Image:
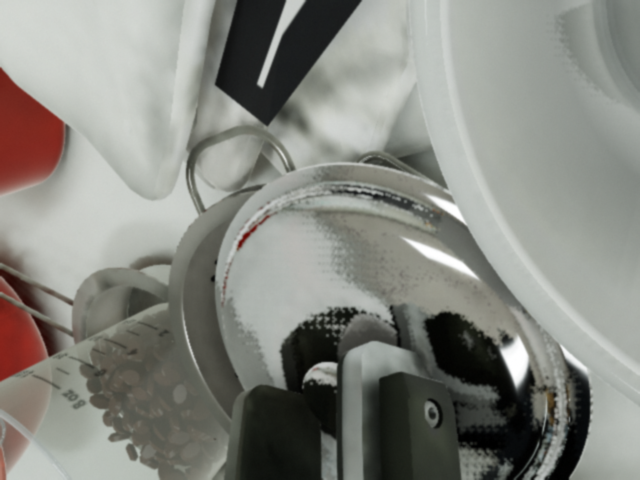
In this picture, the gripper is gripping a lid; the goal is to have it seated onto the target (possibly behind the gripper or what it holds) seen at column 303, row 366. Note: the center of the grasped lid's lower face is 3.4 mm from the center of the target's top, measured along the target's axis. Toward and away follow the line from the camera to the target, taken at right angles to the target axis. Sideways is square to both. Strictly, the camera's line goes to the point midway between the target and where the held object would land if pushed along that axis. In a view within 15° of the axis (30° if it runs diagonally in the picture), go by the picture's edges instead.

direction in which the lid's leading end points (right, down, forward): [0.53, -0.37, 0.76]

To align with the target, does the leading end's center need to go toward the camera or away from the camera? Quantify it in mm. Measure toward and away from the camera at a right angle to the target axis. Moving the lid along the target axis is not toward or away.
away, 23 mm

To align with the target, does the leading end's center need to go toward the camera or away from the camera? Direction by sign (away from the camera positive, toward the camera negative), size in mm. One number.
23

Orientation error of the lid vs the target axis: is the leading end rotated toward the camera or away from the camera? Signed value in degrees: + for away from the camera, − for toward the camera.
-0.9
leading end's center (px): [371, 358]

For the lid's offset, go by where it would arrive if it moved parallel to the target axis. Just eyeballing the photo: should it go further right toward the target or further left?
It should go further left.

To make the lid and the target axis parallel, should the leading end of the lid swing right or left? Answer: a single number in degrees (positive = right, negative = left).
-1.0
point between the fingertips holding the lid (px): [327, 376]
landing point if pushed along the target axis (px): [377, 350]
